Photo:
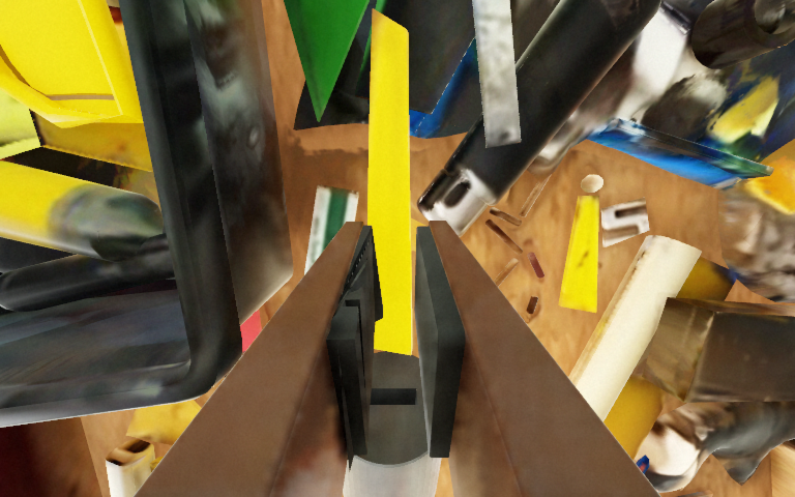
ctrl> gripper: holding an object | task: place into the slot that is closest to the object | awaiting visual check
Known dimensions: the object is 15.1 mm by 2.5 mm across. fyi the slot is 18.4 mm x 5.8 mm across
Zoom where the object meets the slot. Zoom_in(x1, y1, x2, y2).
zoom_in(270, 160, 550, 440)
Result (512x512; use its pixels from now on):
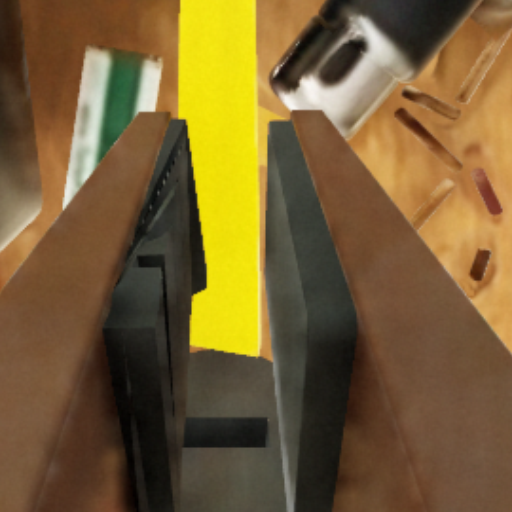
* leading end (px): [217, 344]
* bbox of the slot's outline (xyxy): [168, 417, 270, 447]
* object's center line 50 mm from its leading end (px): [219, 65]
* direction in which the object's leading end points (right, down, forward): [-0.02, 0.90, 0.43]
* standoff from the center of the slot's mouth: 0.0177 m
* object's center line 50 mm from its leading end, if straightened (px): [217, 66]
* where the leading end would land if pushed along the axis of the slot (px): [217, 410]
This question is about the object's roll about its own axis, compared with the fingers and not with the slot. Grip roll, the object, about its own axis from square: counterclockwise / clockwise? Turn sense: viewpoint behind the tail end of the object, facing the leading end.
clockwise
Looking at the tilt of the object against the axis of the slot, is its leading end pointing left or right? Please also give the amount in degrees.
0°
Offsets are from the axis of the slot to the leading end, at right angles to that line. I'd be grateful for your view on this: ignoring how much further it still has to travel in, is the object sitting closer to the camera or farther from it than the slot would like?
farther
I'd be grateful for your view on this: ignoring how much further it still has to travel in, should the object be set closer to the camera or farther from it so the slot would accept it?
closer
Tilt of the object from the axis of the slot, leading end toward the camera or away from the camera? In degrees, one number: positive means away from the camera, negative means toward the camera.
-1
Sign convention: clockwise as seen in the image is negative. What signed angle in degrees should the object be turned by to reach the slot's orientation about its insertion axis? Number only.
12
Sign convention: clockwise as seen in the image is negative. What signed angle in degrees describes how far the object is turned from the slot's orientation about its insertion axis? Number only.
-12
